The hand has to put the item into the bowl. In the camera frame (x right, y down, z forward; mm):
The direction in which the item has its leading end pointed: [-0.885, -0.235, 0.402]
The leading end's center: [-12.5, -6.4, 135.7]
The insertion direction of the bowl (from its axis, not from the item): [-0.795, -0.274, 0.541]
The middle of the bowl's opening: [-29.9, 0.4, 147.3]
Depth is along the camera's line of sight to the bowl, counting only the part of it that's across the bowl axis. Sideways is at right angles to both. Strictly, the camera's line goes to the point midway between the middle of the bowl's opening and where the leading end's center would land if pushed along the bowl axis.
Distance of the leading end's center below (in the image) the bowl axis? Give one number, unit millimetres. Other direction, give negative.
-12.0

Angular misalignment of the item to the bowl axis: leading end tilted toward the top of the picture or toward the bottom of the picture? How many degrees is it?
4° down

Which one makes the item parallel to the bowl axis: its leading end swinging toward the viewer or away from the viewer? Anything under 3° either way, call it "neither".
away
